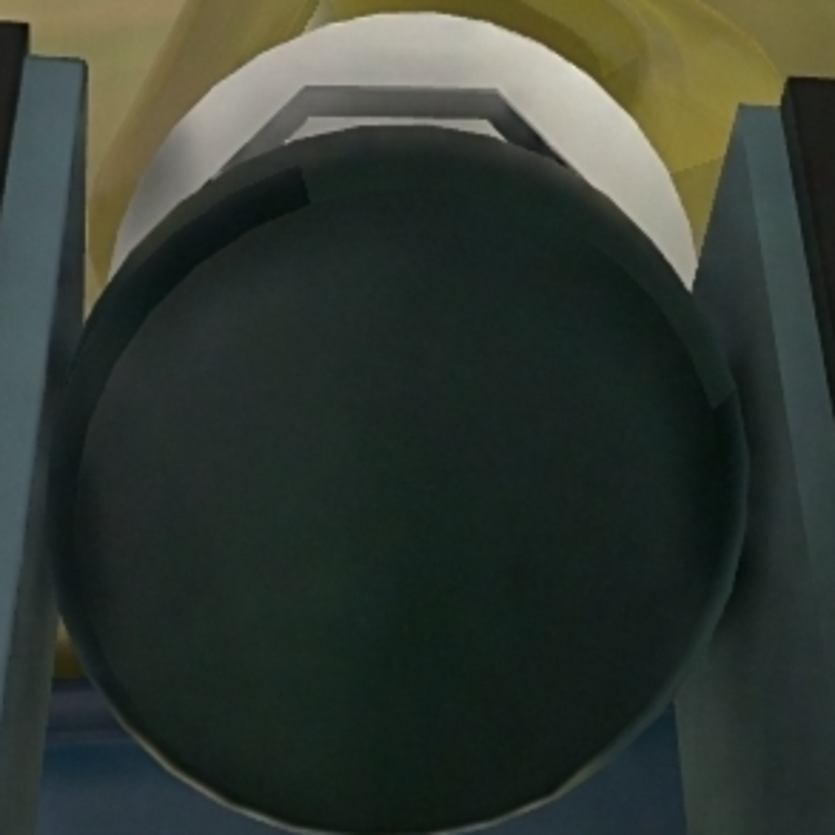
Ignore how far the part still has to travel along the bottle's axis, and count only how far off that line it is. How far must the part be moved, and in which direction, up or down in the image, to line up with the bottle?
4.2 mm up
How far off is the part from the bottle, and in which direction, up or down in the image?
4.2 mm down
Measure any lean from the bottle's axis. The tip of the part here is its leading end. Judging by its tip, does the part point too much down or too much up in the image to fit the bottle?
up
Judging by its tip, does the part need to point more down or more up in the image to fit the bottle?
down
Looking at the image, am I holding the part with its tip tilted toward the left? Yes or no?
Yes
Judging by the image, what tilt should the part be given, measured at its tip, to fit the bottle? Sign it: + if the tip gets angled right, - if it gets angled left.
5°
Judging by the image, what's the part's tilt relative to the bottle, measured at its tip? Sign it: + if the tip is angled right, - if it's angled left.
-5°
